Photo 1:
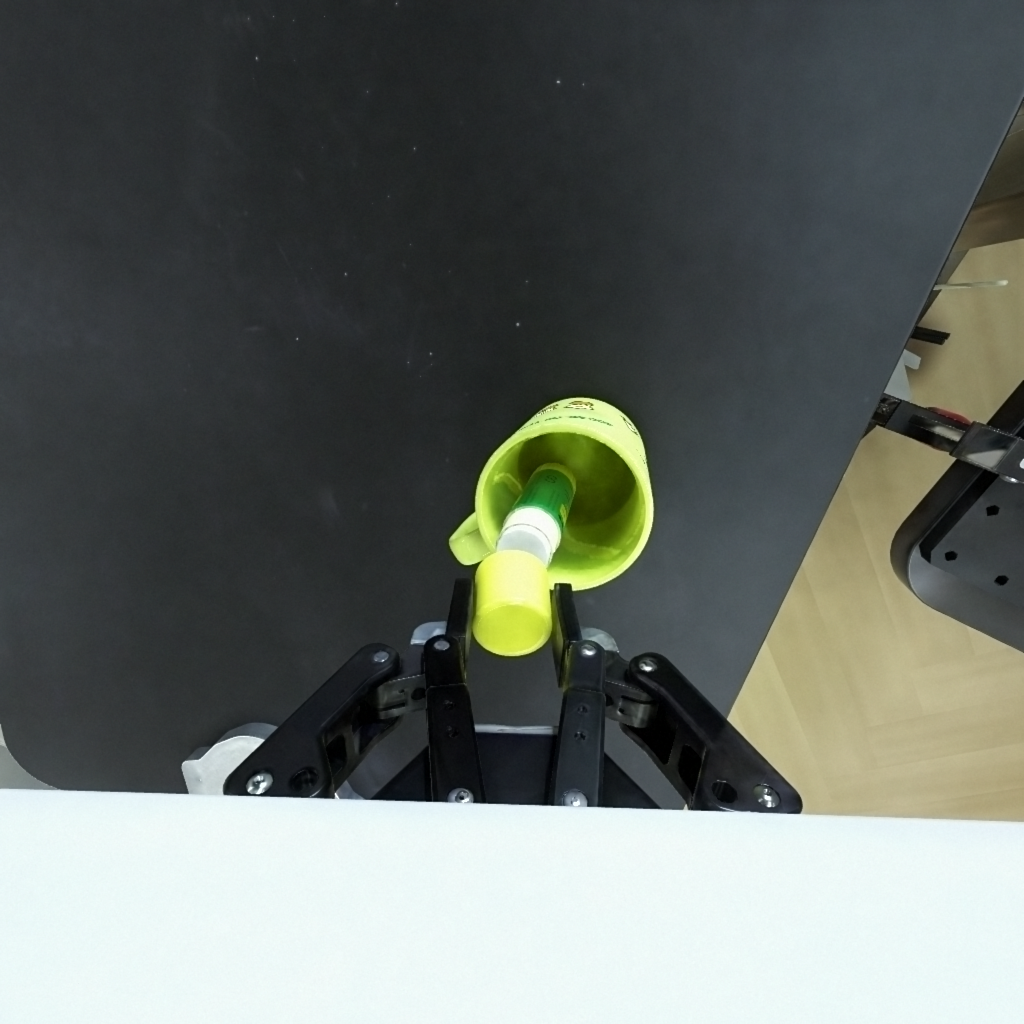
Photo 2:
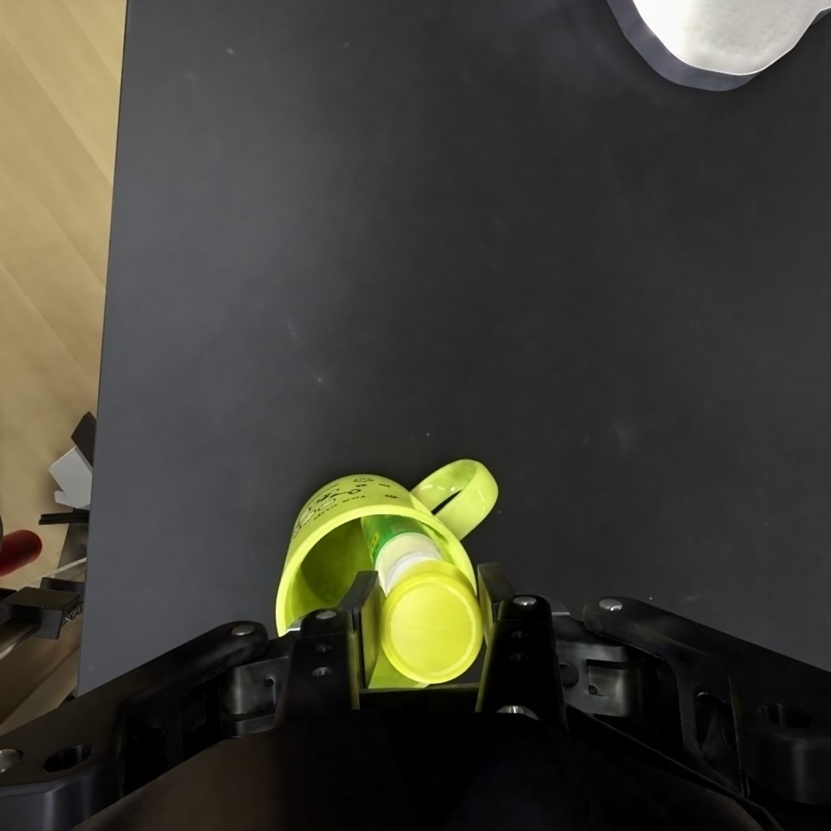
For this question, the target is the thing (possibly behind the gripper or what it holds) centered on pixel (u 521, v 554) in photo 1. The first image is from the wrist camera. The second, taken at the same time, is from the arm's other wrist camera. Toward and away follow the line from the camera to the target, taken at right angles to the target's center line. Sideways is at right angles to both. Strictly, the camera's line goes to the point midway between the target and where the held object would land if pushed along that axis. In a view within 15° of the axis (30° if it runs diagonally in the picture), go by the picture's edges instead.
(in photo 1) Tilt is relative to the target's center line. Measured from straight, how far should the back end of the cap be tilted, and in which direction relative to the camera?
8°, toward the camera
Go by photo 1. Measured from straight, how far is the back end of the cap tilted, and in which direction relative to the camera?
8°, away from the camera
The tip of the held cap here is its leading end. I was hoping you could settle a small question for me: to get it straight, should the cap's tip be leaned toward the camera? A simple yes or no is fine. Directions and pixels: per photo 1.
No
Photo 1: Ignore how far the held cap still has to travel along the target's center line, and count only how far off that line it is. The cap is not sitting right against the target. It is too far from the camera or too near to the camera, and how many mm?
Too far from the camera, by 1.8 mm.
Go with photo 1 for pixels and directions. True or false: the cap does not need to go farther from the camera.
True
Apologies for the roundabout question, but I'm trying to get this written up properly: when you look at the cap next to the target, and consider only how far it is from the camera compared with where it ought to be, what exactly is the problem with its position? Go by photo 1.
It's too far from the camera
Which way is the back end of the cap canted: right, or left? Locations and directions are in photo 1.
It's canted right.
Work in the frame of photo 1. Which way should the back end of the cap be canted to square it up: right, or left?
It should be canted left.
